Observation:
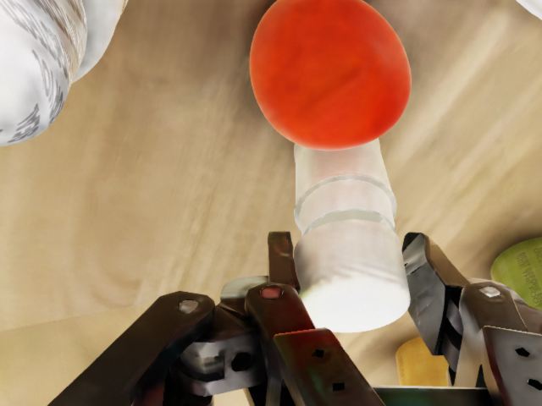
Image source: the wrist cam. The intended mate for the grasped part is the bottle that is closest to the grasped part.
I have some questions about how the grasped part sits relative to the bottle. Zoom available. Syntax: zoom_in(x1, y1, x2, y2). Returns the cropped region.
zoom_in(250, 190, 420, 360)
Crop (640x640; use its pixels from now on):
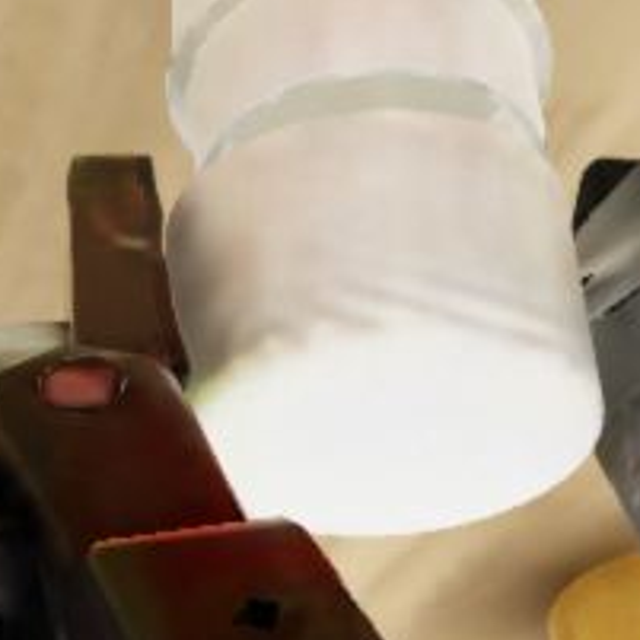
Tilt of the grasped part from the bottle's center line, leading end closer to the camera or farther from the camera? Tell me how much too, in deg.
Closer, 6°
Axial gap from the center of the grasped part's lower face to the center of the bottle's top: 4 mm
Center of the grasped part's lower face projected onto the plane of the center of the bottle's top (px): (359, 196)
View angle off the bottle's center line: 49°
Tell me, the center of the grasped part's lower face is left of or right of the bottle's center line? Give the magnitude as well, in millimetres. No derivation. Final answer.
Left, 1 mm
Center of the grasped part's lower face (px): (363, 230)
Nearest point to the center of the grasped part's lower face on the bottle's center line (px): (376, 226)
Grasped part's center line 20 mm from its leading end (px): (392, 450)
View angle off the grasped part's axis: 57°
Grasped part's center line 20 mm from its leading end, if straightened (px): (387, 435)
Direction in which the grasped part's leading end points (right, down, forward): [-0.02, -0.77, 0.63]
